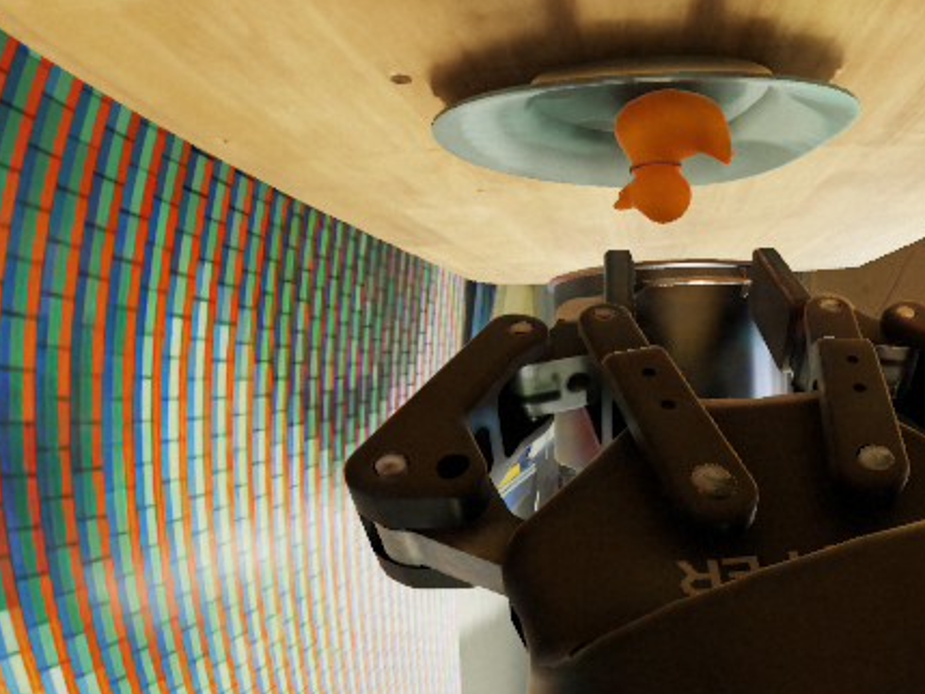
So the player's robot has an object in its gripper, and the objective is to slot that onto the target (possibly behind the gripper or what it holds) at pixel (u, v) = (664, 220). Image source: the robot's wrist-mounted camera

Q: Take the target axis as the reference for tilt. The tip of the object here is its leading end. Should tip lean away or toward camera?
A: toward

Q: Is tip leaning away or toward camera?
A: away

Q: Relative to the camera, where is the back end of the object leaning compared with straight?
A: Toward the camera
